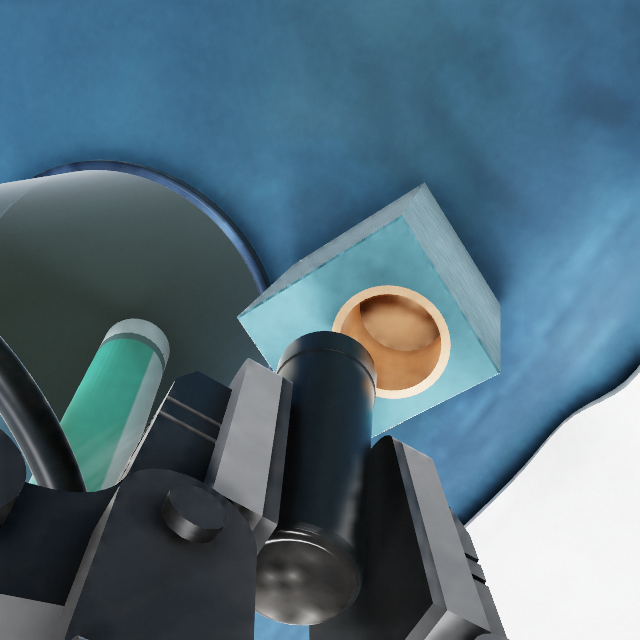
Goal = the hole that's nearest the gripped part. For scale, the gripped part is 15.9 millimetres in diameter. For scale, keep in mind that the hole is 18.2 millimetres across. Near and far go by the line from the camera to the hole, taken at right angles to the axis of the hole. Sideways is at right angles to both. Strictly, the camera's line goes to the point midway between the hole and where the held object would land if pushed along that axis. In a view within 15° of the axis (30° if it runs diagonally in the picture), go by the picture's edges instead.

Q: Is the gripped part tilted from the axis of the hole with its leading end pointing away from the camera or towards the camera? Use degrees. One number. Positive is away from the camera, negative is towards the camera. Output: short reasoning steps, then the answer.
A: Leading end at (327,374)
30 mm back along its center line: (308,495)
If it were straight, that would be at (275,463)
The difference has a component of 16.7 px away from the camera
At about 6.82 px/mm, that's 16.7 / 6.82 = 2.4 mm
Its back end leans asin(2.4 / 30) = 5° that way, so its leading end points towards the camera
=> -5

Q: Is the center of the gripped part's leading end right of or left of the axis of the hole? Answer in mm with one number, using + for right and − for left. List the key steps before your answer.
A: Leading end at (327,374), hole at (389,343)
Gap along the axis ≈ 16.1 mm
Pushed straight in, it lands at (345,341)
Its miss has a component of 40.3 px left
Scale that way ≈ 5.57 px/mm
Offset = 40.3 / 5.57 = 7.2 mm
=> -7.2

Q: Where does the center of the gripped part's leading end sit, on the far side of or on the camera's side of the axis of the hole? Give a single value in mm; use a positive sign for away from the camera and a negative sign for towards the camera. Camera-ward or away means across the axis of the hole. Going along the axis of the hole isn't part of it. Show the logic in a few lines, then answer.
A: Leading end at (327,374), hole at (389,343)
Gap along the axis ≈ 16.1 mm
Pushed straight in, it lands at (345,341)
Its miss has a component of 17.3 px away from the camera
Scale that way ≈ 5.17 px/mm
Offset = 17.3 / 5.17 = 3.3 mm
=> 3.3

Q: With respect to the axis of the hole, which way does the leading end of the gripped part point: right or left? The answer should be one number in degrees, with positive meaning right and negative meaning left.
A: -10

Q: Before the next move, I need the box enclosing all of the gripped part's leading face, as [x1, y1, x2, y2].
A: [278, 330, 376, 415]
